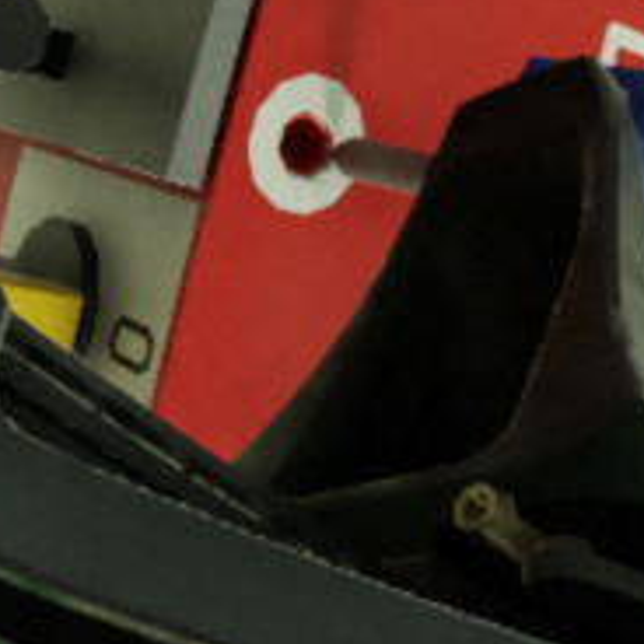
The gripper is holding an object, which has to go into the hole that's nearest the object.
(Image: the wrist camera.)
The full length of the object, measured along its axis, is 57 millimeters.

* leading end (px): (334, 152)
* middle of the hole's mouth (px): (308, 144)
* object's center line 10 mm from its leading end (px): (375, 162)
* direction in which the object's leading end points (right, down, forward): [-0.66, -0.13, 0.74]
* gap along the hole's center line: 1.8 mm
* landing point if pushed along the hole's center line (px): (326, 151)
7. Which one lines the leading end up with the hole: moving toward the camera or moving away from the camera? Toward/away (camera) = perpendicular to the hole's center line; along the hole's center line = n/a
toward
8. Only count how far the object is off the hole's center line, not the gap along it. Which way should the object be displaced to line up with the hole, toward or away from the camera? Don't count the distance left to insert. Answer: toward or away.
toward
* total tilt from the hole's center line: 0°
